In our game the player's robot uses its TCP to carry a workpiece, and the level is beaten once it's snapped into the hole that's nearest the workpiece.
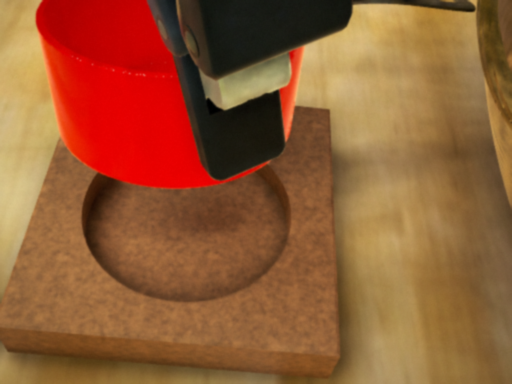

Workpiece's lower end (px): (177, 119)
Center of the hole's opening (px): (188, 208)
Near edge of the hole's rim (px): (189, 302)
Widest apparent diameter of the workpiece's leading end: 229 px
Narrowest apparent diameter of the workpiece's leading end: 125 px
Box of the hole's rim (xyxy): [81, 133, 291, 301]
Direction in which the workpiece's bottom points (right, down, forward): [-0.08, 0.76, 0.64]
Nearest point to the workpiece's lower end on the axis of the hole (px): (189, 136)
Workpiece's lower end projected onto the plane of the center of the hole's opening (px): (178, 193)
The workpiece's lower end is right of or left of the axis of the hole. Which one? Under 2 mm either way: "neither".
Left
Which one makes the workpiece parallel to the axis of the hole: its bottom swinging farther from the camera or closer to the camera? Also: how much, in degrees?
Farther, 12°
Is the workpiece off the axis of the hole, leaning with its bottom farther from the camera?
No
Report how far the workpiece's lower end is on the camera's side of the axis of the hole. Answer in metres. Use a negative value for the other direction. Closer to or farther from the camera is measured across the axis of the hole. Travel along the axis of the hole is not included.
-0.0069
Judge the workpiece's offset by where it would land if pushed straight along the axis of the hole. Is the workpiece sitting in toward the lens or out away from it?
out
